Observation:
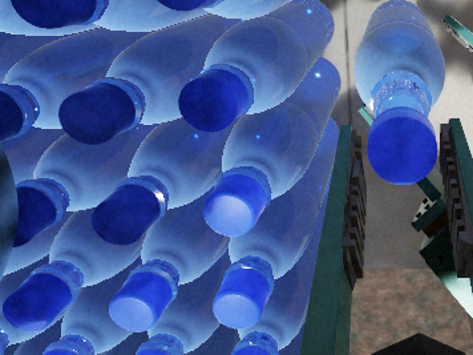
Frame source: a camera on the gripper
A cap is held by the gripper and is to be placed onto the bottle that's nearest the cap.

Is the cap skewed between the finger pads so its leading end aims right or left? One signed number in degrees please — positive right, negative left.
+1
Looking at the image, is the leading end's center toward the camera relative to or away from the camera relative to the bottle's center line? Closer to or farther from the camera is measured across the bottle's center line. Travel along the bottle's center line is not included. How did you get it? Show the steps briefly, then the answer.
Leading end at (401, 138), bottle at (401, 115)
Gap along the axis ≈ 11.0 mm
Pushed straight on, it lands at (401, 126)
Its miss has a component of 10.7 px away from the camera
Scale that way ≈ 1.98 px/mm
Offset = 10.7 / 1.98 = 5.4 mm
Answer: away
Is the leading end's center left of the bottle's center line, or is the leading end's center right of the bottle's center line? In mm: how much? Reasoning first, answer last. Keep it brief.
Leading end at (401, 138), bottle at (401, 115)
Gap along the axis ≈ 11.0 mm
Pushed straight on, it lands at (401, 126)
Its miss has a component of 0.4 px left
Scale that way ≈ 2.17 px/mm
Offset = 0.4 / 2.17 = 0.2 mm
Answer: left, 0.2 mm
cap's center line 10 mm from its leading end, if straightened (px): (402, 151)
